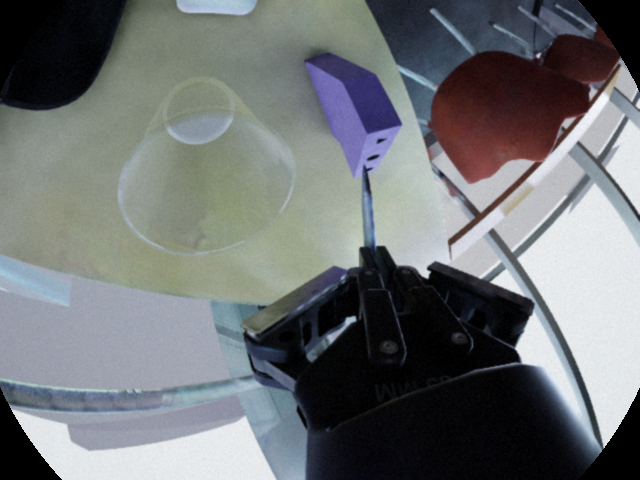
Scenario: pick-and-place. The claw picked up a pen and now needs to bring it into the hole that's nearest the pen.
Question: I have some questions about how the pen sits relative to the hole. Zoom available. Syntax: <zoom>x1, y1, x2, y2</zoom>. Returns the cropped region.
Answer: <zoom>320, 120, 420, 220</zoom>
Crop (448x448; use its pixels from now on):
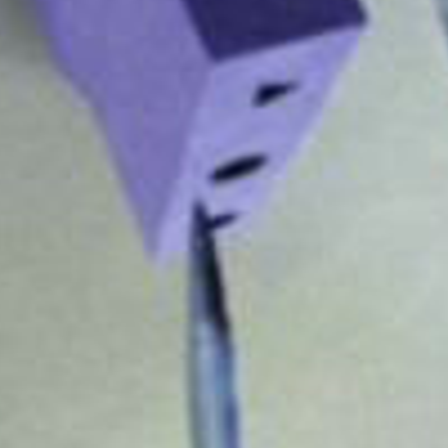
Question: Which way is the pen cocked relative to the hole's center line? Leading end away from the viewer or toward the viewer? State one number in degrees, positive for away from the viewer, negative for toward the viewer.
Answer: 17
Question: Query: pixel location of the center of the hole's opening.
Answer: (238, 168)
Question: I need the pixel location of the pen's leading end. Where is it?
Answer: (197, 197)
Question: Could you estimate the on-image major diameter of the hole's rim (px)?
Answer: 61
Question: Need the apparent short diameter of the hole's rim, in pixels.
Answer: 16
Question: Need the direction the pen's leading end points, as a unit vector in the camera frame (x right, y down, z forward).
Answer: [-0.01, -0.98, 0.21]
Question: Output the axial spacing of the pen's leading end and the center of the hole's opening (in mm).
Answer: 2.8
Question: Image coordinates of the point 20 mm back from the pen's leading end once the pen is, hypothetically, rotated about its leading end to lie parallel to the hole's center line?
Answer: (237, 299)
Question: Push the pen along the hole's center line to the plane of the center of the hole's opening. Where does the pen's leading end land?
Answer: (191, 183)
